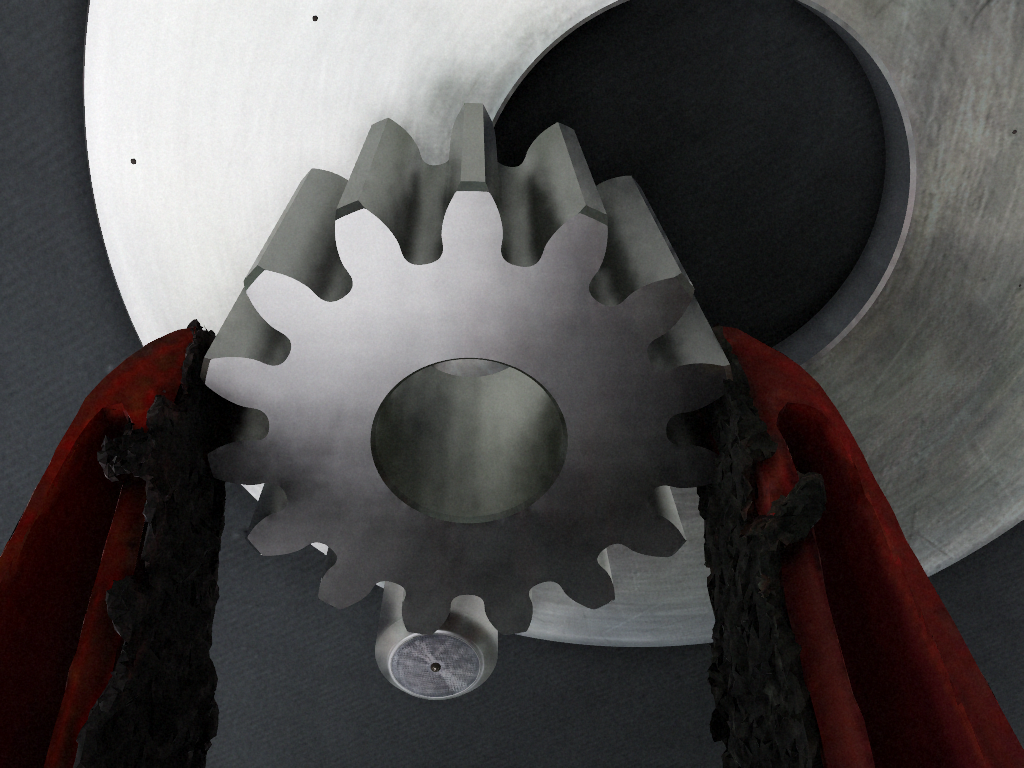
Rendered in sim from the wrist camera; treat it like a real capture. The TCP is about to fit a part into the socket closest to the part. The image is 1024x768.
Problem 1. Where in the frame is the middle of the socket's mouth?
(691, 220)

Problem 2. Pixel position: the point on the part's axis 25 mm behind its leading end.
(469, 443)

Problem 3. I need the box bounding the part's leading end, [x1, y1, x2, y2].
[266, 105, 672, 477]

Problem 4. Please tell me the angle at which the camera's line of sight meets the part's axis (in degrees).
25 degrees

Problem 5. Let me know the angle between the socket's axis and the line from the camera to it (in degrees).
23 degrees

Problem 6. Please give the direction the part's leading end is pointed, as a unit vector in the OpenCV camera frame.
[-0.03, -0.49, 0.87]

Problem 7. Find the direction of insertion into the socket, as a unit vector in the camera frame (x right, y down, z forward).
[-0.02, -0.49, 0.87]

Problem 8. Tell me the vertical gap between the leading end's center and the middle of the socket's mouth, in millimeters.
15.1 mm

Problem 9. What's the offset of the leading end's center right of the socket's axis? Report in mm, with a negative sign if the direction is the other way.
-25.8
